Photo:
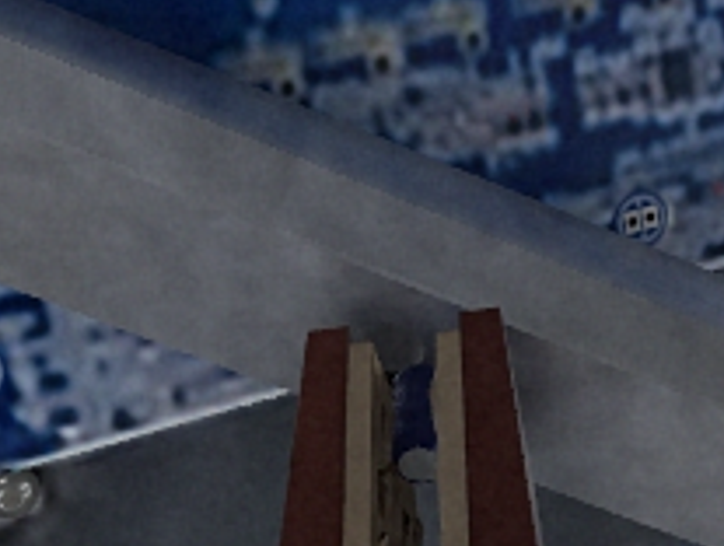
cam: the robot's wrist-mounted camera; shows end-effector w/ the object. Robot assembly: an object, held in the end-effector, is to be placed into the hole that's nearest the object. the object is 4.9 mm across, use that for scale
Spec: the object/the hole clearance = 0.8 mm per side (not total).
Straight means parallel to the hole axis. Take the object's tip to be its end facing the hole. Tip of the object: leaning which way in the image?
Left
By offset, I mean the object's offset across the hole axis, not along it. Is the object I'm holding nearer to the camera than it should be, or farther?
It's farther than it should be.
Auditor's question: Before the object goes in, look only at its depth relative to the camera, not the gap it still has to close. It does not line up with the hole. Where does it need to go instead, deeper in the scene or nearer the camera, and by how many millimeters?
Nearer the camera, 1.2 mm
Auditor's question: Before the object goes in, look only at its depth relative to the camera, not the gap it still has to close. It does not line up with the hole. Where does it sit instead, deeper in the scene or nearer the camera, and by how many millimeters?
Deeper in the scene, 1.2 mm
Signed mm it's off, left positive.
-3.5 mm
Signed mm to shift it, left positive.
3.5 mm
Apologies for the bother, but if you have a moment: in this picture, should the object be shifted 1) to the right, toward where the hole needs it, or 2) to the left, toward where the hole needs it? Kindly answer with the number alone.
2
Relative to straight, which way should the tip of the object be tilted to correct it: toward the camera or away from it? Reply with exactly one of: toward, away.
toward
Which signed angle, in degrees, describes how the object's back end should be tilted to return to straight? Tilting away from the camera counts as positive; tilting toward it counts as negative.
+10°
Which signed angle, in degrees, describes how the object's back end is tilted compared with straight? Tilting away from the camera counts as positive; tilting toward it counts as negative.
-10°
